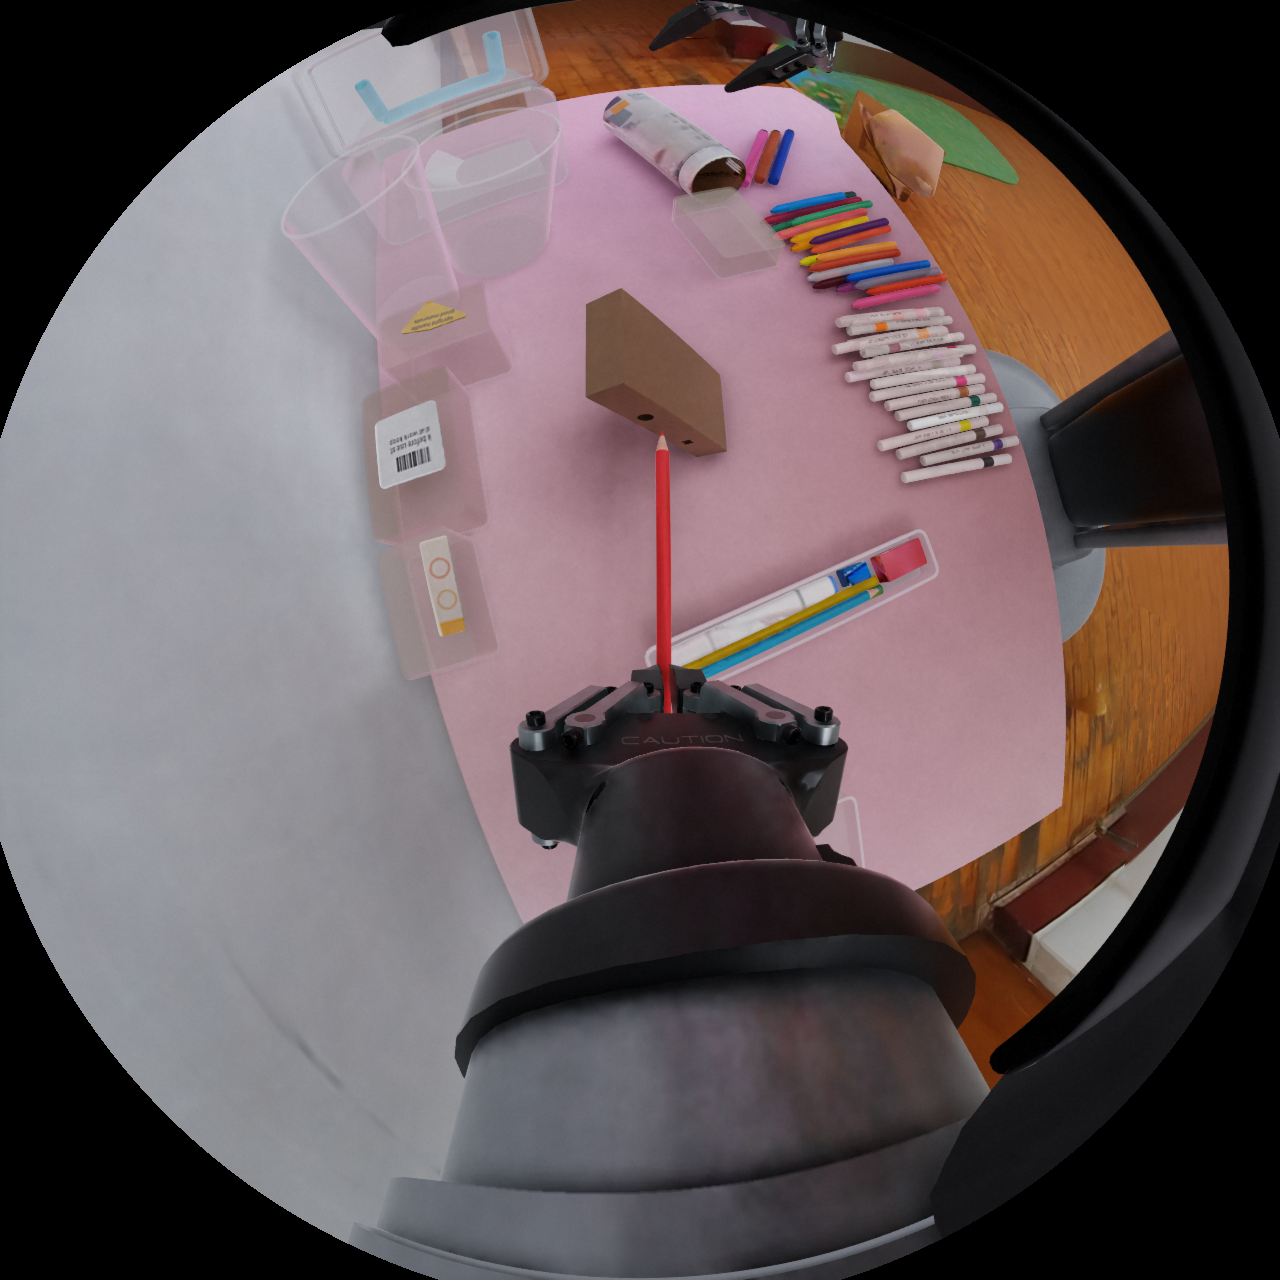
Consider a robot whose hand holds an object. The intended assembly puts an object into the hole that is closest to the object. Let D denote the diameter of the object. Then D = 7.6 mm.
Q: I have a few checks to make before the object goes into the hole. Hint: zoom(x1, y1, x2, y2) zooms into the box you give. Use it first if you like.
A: zoom(610, 390, 720, 500)
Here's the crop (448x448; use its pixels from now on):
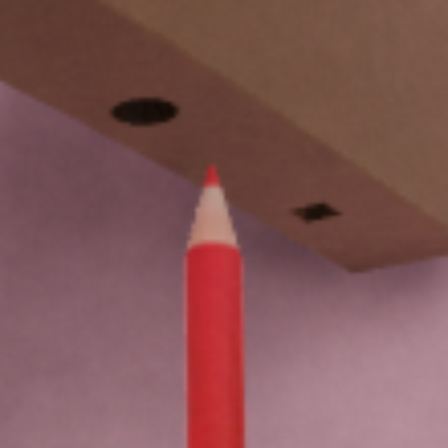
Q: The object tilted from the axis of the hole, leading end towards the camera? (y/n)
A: no
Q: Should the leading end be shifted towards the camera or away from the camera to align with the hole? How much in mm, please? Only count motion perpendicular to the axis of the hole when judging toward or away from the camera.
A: 2.5 mm away
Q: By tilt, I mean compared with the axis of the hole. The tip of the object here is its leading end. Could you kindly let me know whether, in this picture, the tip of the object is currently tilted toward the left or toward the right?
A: The tip is tilted toward the right.
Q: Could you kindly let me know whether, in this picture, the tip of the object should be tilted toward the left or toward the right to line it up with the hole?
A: The tip should be tilted toward the left.
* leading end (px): (211, 166)
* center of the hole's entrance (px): (144, 112)
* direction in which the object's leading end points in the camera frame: [0.00, -1.00, 0.02]
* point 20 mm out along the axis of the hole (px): (150, 245)
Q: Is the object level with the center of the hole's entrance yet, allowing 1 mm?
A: no
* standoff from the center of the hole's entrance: 9.7 mm
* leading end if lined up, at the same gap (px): (147, 176)
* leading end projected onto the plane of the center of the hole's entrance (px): (208, 102)
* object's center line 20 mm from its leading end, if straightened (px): (218, 305)
